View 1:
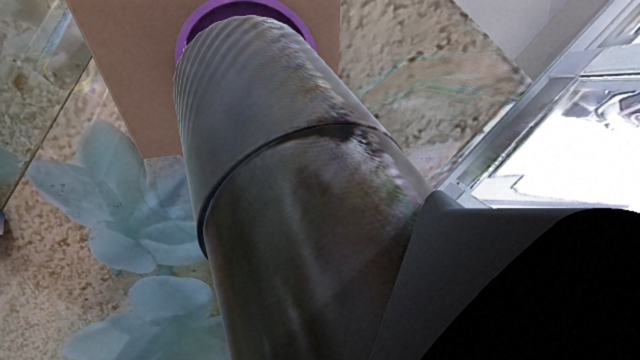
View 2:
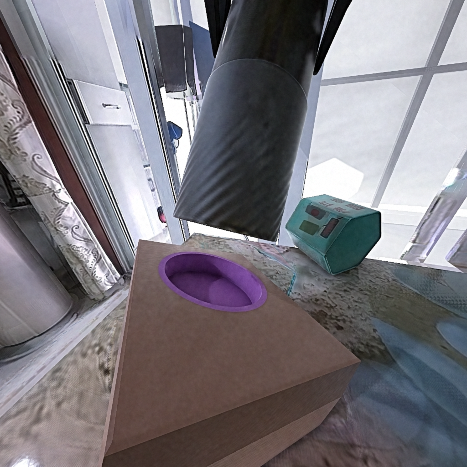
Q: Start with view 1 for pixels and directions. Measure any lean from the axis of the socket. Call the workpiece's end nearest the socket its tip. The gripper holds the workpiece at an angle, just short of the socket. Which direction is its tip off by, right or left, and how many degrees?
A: Left, 10 degrees

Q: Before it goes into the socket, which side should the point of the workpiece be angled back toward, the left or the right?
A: It should be angled back toward the right.

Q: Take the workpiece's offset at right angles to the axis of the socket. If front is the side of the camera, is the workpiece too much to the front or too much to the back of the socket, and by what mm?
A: Too much to the front, 4 mm.

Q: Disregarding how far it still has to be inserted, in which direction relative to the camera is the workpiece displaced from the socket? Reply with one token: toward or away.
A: toward
